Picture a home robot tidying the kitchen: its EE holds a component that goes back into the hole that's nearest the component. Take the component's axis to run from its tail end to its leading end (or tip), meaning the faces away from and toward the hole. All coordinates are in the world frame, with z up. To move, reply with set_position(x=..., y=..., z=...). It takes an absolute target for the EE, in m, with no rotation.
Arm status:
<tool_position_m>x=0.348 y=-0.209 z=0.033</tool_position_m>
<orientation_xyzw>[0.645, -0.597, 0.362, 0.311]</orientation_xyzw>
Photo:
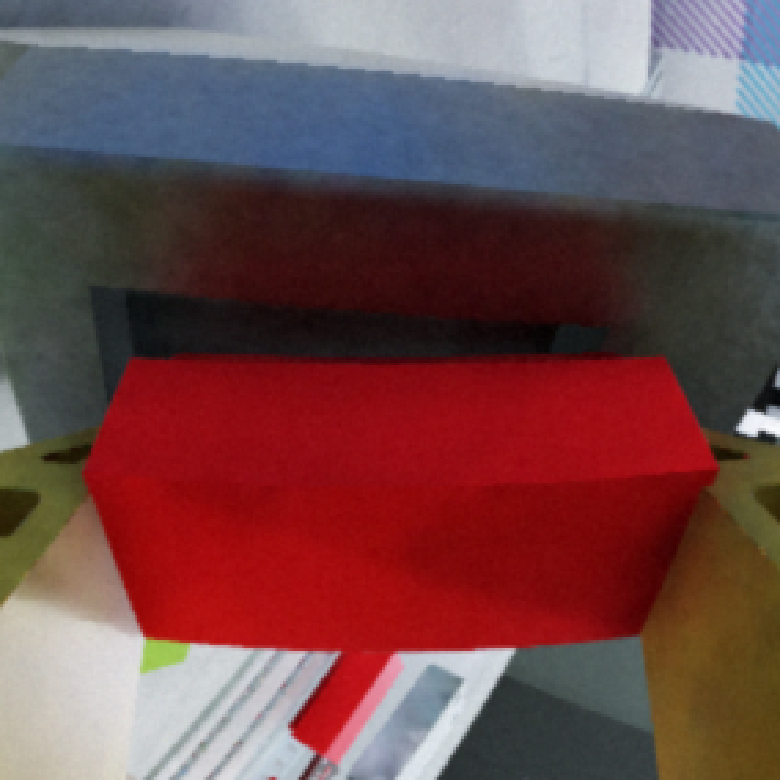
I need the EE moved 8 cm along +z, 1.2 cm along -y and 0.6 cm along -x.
set_position(x=0.342, y=-0.221, z=0.113)
